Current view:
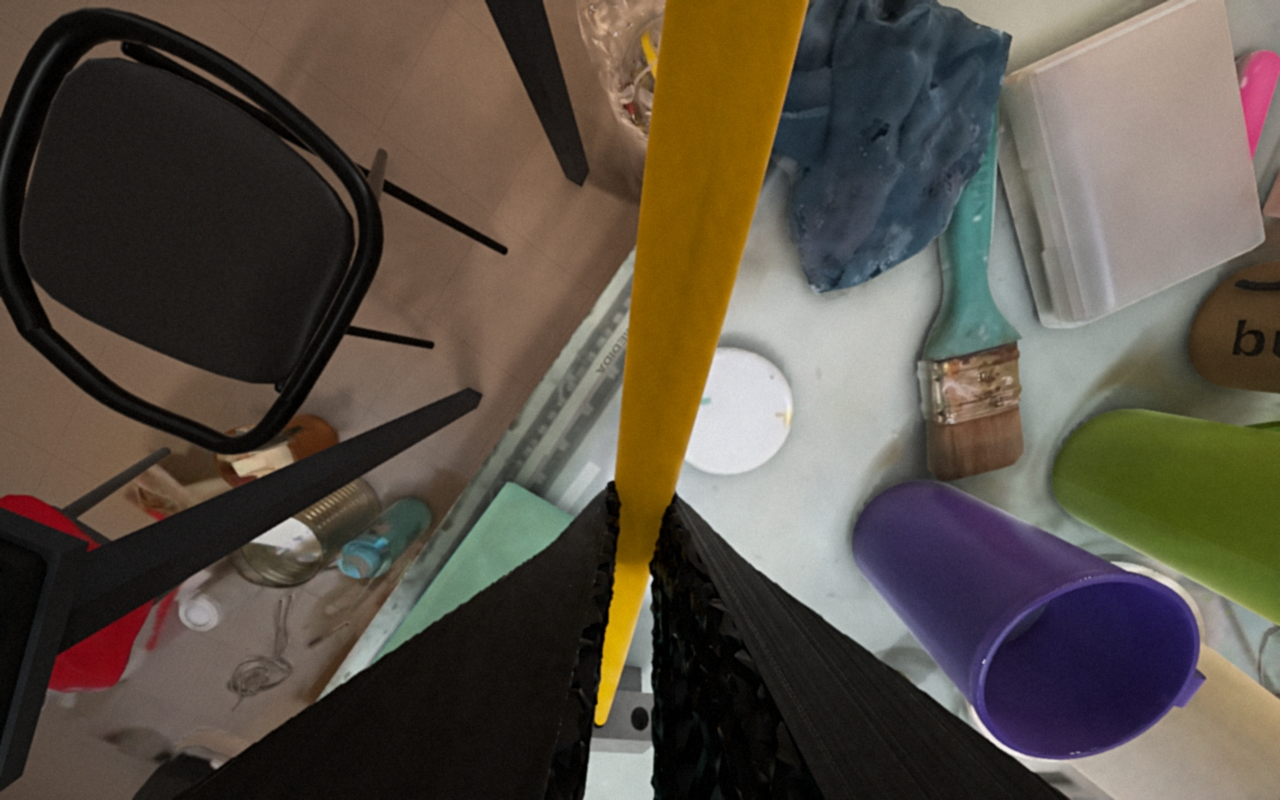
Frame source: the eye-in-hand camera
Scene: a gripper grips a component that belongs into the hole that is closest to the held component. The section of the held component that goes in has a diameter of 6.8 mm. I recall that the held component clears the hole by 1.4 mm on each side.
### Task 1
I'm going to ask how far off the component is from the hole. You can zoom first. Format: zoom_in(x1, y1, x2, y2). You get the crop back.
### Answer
zoom_in(550, 670, 650, 770)
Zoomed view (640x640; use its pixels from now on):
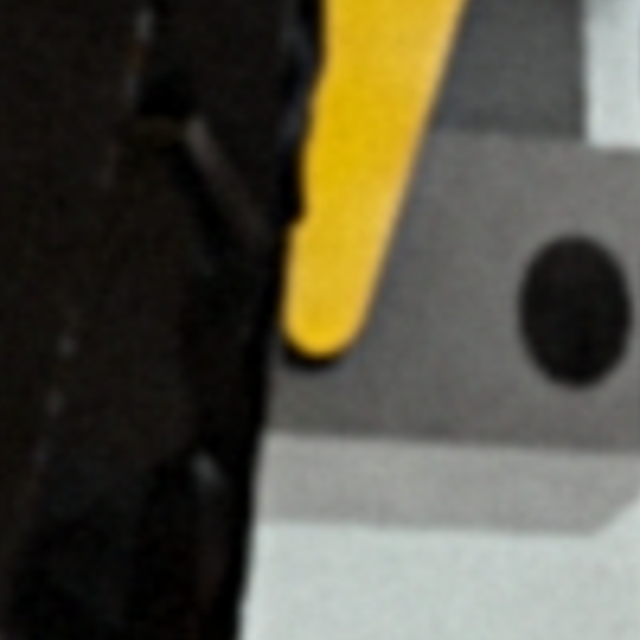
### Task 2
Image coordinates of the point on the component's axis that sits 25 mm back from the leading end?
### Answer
[343, 195]
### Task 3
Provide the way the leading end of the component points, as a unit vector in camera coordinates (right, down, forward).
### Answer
[-0.12, 0.78, 0.61]
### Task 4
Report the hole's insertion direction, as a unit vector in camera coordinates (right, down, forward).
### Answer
[-0.20, 0.75, 0.63]
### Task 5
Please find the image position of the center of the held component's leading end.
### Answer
[323, 298]
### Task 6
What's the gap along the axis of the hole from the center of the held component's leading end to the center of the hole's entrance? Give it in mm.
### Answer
Can't tell exactly from nearly end-on: roughly 0 to 16 mm. A look from the side would help.
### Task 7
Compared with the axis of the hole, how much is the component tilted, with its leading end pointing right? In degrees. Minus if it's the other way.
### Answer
5
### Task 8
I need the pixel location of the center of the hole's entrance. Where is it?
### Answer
[309, 293]
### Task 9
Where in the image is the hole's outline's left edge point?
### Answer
[248, 290]
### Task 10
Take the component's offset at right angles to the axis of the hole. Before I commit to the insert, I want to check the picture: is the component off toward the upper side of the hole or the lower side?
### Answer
It's off toward the lower side in the picture.
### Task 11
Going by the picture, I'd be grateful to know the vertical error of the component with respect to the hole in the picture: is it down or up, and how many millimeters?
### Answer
Down, 2.6 mm
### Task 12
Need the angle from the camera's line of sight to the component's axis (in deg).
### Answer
13
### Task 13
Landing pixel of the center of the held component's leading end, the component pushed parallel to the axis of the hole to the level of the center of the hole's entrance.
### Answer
[301, 335]
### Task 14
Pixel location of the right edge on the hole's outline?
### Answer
[370, 296]
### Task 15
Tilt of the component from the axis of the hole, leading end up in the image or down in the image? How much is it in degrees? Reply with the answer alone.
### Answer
2° down
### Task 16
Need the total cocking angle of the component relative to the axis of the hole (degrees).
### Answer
5
